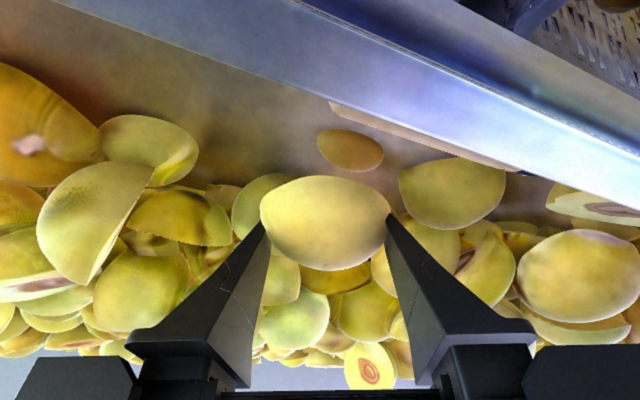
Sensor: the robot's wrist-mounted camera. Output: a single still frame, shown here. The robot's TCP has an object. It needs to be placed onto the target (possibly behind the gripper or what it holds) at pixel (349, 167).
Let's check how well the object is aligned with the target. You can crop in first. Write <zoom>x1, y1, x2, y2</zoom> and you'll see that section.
<zoom>200, 110, 390, 300</zoom>
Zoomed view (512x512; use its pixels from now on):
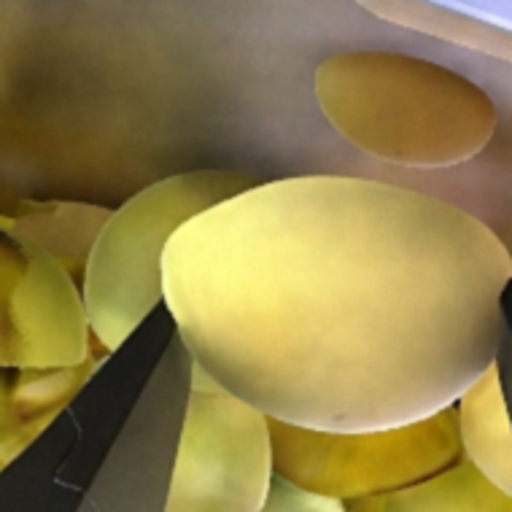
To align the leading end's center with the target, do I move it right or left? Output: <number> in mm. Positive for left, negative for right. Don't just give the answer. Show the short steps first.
Leading end at (340, 279), target at (401, 154)
Gap along the axis ≈ 26.8 mm
Pushed straight on, it lands at (351, 158)
Its miss has a component of 49.5 px left
Scale that way ≈ 4.89 px/mm
Offset = 49.5 / 4.89 = 10.1 mm
Final answer: -10.1
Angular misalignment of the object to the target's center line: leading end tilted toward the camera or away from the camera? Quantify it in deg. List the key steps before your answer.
If it were straight, the object would be seen about 70° from end-on
It's seen about 58° from end-on
Its rear end leans 70 - 58 = 12° toward the camera, so its leading end points away from the camera
Final answer: away, 12°
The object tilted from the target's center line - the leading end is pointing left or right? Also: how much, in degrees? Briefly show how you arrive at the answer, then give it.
Leading end at (340, 279)
20 mm back along its center line: (345, 372)
If it were straight, that would be at (331, 380)
The difference has a component of 14.2 px right
At about 5.42 px/mm, that's 14.2 / 5.42 = 2.6 mm
Its rear end leans asin(2.6 / 20) = 7° that way, so its leading end points left
Final answer: left, 7°
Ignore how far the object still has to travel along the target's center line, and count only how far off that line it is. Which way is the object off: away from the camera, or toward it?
away
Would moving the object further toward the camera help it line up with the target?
Yes
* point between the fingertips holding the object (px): (341, 295)
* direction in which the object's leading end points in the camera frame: [-0.04, -0.82, 0.57]
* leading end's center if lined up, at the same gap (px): (393, 277)
